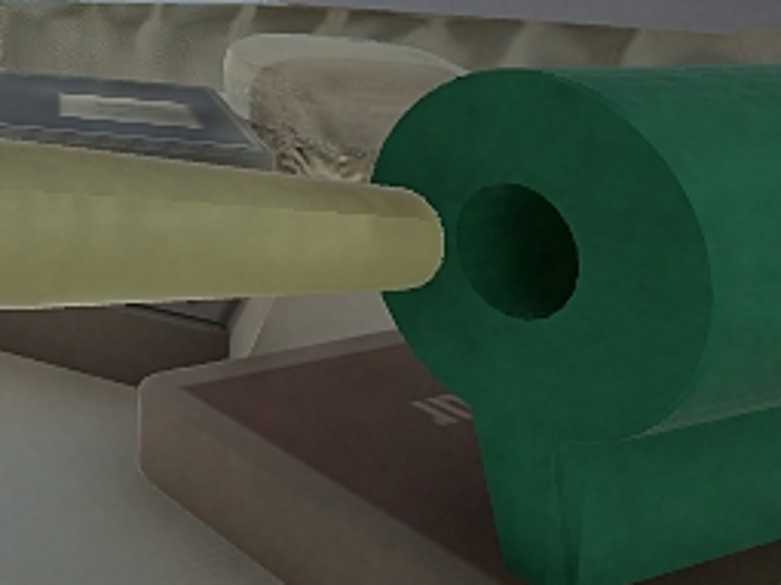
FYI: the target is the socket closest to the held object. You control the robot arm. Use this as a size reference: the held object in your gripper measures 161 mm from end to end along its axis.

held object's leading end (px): [414, 238]
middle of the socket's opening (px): [514, 250]
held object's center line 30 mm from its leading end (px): [57, 227]
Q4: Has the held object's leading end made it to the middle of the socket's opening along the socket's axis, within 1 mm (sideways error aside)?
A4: no
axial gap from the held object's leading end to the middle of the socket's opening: 12.4 mm
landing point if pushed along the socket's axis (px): [527, 226]
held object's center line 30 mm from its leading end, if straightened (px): [76, 271]
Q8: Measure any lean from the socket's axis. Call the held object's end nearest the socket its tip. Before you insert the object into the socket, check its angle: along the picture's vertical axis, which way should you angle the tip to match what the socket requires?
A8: Up
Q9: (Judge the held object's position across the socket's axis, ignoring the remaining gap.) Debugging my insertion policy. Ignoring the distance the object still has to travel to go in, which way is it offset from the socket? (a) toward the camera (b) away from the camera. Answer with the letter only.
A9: a
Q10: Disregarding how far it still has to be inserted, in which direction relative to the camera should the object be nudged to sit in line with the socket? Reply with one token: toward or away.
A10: away
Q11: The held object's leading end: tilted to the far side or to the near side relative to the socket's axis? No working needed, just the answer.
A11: near side
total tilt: 7°
